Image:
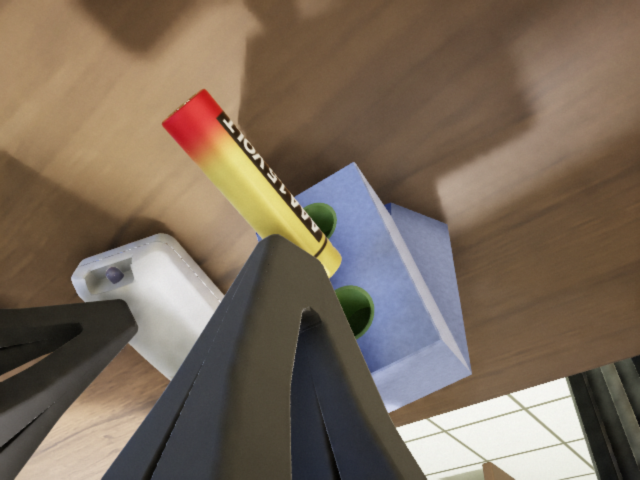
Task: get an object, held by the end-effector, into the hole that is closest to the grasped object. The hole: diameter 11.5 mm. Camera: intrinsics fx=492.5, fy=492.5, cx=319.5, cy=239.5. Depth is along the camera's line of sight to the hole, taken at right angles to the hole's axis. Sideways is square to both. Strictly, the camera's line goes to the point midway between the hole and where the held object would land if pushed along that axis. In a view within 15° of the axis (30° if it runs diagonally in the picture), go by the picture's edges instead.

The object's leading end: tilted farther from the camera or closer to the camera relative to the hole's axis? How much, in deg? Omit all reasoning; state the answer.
29° closer
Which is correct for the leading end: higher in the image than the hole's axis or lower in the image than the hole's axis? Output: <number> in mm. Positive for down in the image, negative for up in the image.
-3.6
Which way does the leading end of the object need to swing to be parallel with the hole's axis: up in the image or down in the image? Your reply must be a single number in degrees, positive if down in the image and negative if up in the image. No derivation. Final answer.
-8
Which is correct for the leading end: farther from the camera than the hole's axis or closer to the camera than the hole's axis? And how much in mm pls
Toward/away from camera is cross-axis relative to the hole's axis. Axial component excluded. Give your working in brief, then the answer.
Leading end at (325, 273), hole at (346, 313)
Gap along the axis ≈ 8.3 mm
Pushed straight in, it lands at (340, 287)
Its miss has a component of 20.7 px farther from the camera
Scale that way ≈ 3.84 px/mm
Offset = 20.7 / 3.84 = 5.4 mm
Answer: 5.4 mm farther
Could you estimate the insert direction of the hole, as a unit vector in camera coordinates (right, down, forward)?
[0.43, 0.43, 0.79]
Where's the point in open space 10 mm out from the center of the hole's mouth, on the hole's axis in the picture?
(327, 297)
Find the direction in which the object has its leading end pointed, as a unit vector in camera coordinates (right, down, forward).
[0.59, 0.71, 0.39]
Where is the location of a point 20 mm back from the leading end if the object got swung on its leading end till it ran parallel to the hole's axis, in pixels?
(278, 232)
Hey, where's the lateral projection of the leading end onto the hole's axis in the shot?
(330, 300)
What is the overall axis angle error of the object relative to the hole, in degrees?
30
